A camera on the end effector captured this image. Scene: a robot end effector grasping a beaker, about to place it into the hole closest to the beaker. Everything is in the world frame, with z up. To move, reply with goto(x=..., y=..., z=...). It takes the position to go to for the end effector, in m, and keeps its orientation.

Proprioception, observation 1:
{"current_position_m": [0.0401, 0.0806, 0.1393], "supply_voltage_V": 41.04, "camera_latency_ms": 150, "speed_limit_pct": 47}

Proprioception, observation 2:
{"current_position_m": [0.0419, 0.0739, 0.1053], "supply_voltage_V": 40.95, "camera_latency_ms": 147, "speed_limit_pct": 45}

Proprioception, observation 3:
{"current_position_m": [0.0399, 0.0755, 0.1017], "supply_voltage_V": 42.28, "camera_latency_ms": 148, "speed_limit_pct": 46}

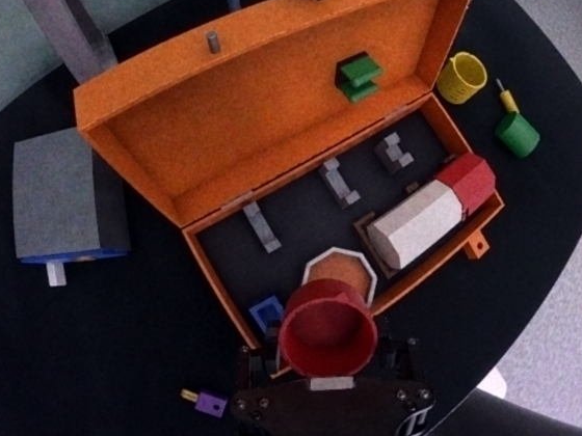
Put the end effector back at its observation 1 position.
goto(x=0.0401, y=0.0806, z=0.1393)
